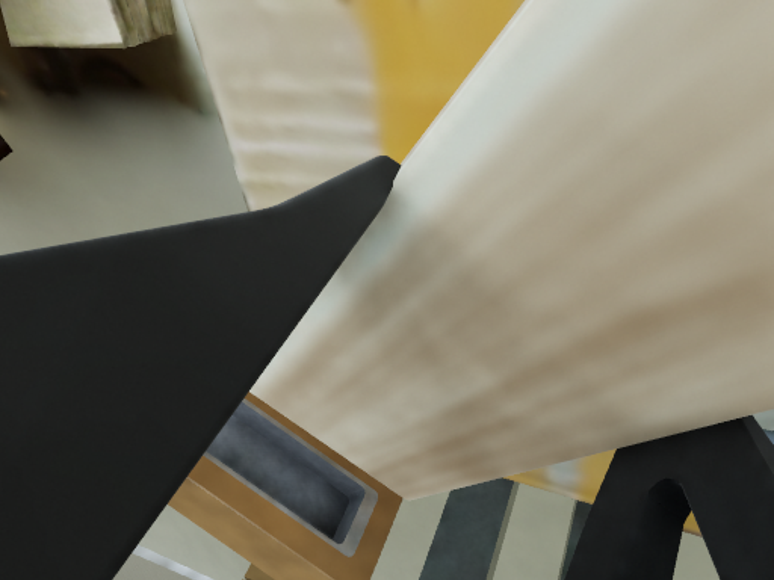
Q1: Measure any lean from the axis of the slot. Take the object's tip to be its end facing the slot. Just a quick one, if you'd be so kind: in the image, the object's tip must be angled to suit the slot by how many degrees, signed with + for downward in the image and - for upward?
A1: +8°
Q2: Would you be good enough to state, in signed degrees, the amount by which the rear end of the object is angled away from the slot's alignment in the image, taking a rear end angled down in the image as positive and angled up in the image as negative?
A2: +8°
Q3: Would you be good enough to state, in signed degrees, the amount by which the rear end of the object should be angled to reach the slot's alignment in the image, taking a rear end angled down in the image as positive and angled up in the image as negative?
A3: -8°
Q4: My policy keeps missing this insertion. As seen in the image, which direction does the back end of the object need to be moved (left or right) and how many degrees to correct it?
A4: Right, 6 degrees
